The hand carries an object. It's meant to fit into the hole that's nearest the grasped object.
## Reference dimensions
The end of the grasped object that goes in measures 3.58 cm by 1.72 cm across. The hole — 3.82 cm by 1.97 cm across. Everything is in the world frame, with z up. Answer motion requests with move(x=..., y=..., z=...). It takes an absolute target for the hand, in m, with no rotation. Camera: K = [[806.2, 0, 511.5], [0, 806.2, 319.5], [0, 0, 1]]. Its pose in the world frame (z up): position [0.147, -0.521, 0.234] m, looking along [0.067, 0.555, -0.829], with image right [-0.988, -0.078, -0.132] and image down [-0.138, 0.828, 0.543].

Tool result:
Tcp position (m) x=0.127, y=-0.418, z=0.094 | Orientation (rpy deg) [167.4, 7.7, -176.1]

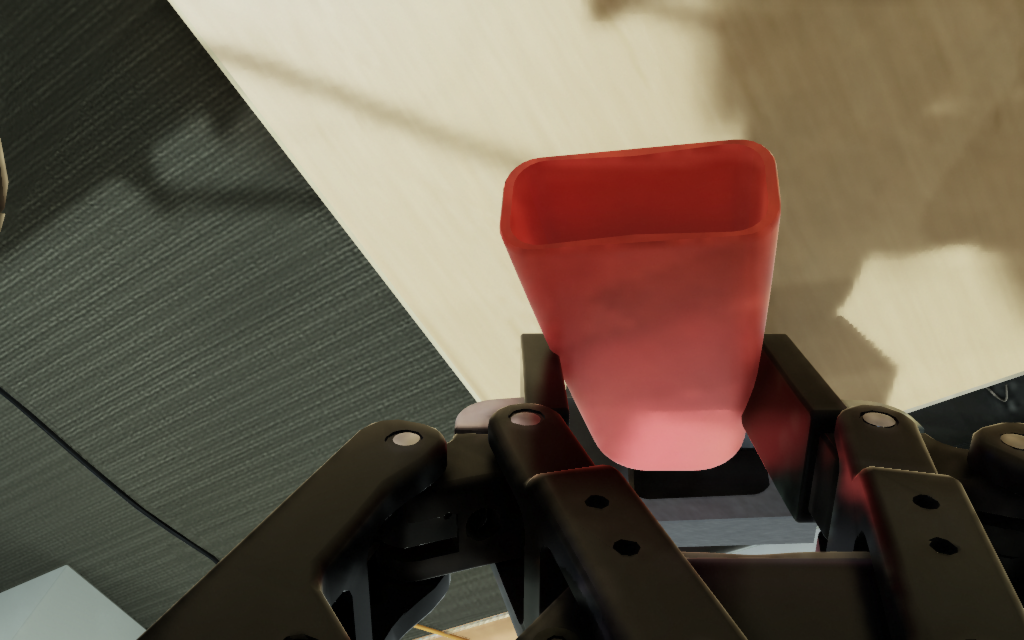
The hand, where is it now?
x=0.127, y=-0.418, z=0.094
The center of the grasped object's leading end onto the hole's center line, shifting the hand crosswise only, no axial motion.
move(x=0.121, y=-0.420, z=0.094)
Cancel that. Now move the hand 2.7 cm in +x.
move(x=0.154, y=-0.418, z=0.094)
